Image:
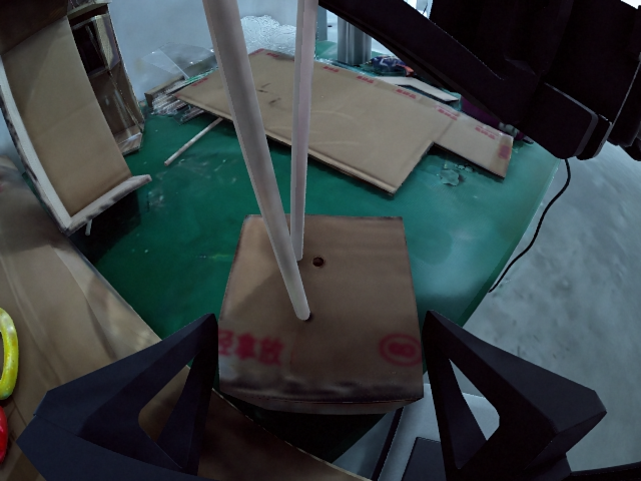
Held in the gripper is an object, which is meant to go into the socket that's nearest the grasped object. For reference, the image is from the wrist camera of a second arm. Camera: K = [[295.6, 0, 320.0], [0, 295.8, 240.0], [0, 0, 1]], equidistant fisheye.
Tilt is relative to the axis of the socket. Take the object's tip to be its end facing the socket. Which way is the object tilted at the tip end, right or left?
Left

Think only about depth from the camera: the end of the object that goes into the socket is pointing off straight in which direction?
Toward the camera

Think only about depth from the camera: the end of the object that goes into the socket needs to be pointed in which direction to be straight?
Away from the camera

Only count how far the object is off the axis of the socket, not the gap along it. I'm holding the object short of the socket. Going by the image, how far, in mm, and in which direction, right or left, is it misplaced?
8.2 mm, left

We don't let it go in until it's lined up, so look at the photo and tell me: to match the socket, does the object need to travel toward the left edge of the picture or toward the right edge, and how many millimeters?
Toward the right edge, 8.2 mm

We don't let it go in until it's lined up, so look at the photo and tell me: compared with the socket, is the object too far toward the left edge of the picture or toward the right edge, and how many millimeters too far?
Toward the left edge, 8.2 mm

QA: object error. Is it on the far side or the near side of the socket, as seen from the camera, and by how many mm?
Far side, 2.5 mm

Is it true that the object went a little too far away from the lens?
Yes
